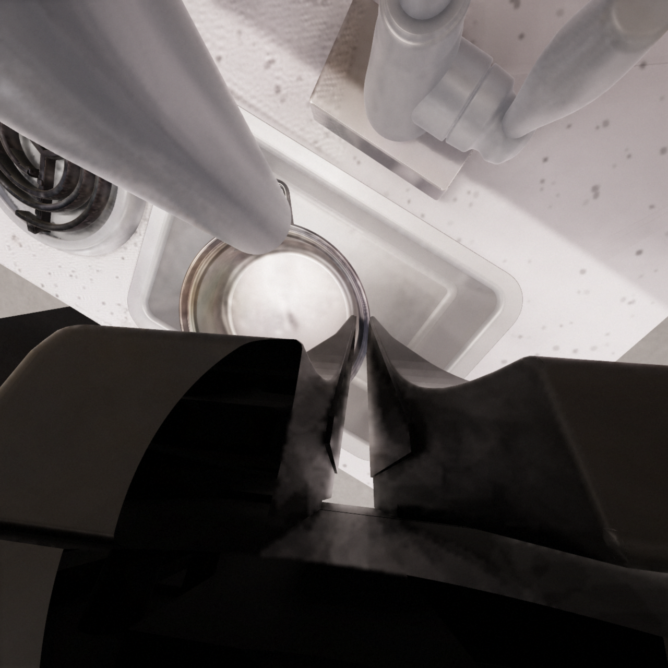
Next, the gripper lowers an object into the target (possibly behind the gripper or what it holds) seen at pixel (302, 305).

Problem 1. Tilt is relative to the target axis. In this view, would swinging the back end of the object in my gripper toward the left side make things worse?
No
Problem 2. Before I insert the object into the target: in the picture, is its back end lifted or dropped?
Lifted
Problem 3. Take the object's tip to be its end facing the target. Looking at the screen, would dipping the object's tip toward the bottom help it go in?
No
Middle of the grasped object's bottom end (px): (288, 315)
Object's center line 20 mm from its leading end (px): (278, 322)
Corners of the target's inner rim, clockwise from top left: (199, 103), (512, 297), (378, 453), (138, 312)
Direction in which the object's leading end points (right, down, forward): [0.10, -0.24, 0.96]
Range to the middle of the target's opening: 19.3 cm
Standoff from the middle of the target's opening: 34.7 mm
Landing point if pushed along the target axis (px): (302, 305)
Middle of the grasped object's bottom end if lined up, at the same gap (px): (288, 316)
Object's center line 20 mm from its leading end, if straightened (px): (276, 323)
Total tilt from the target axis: 4 degrees
